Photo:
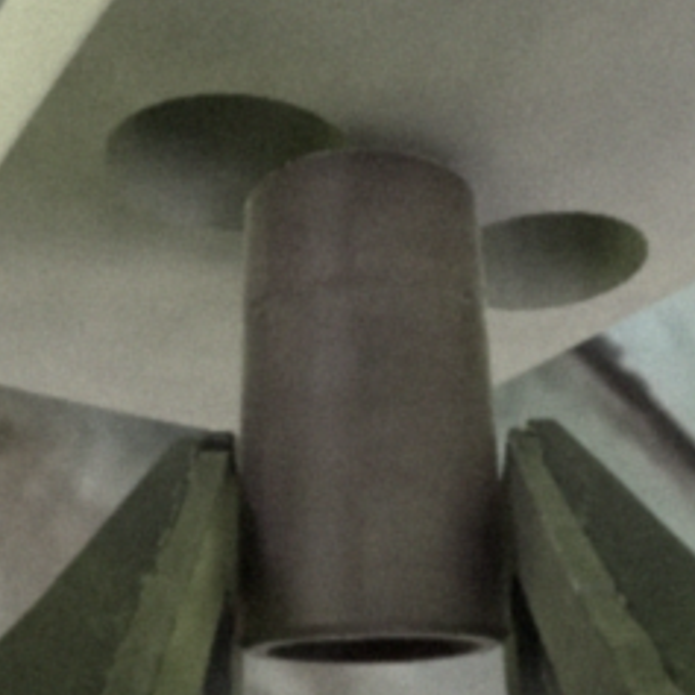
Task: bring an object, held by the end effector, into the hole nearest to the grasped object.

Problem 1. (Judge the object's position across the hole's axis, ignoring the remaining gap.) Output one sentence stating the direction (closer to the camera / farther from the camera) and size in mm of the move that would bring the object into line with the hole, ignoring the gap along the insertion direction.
Move it 4.3 mm closer to the camera.

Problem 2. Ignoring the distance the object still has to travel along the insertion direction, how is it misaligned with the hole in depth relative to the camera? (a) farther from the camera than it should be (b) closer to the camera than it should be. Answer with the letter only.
a

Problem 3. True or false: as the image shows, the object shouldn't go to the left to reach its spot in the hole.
False
